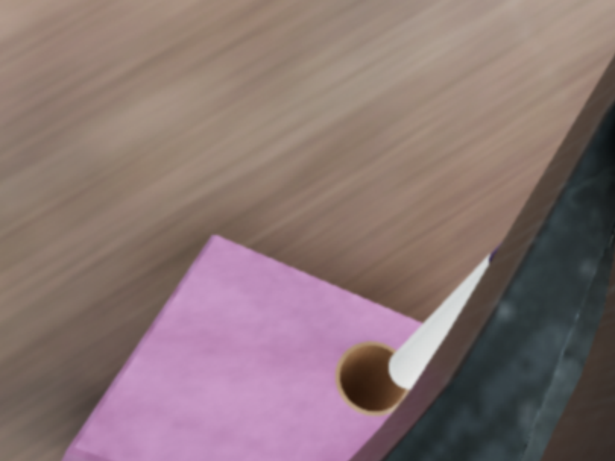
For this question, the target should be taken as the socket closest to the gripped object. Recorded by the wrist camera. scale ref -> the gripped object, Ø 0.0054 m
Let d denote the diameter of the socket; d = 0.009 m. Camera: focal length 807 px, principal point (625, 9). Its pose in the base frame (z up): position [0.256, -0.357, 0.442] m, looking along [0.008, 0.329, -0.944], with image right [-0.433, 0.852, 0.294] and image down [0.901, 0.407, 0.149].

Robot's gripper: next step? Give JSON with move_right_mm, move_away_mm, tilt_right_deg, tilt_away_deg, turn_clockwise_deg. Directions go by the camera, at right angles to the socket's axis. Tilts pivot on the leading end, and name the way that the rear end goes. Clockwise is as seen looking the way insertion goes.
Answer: {"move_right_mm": -2.9, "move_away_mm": -3.2, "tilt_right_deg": -5, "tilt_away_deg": 1, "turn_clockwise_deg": 0}
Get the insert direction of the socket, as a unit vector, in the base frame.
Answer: [0.89, 0.00, -0.46]
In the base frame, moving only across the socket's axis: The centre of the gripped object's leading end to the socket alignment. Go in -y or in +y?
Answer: -y
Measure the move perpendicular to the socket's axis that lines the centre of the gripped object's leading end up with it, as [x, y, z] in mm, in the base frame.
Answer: [0.8, -4.0, 1.6]
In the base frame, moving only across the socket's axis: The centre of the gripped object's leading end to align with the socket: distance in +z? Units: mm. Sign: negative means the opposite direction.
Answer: +1.6
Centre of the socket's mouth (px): (374, 377)
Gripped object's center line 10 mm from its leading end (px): (443, 332)
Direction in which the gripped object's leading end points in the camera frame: [-0.59, 0.67, 0.45]
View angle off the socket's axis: 35 deg
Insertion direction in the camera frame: [-0.52, 0.73, 0.44]
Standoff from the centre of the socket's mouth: 1.0 mm
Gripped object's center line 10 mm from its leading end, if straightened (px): (438, 327)
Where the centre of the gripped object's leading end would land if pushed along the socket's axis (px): (404, 372)
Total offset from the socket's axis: 4.3 mm
